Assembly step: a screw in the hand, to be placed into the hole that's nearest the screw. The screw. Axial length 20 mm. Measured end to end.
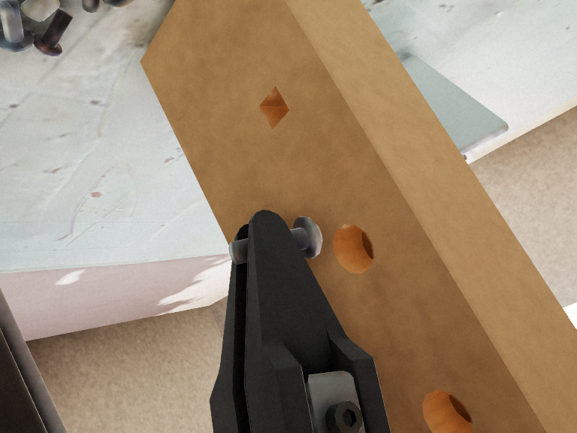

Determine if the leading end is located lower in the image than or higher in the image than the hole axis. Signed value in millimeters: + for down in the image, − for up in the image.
-5
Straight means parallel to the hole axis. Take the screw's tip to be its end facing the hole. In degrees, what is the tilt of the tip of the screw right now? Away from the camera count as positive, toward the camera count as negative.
-12°
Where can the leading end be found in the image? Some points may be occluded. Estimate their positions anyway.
(313, 235)
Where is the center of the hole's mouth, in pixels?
(352, 249)
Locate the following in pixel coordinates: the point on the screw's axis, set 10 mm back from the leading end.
(276, 244)
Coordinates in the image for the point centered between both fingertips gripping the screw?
(256, 210)
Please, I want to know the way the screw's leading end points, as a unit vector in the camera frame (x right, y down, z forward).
[0.82, -0.16, 0.55]
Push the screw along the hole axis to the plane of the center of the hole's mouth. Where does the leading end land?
(348, 228)
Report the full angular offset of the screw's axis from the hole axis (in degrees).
12
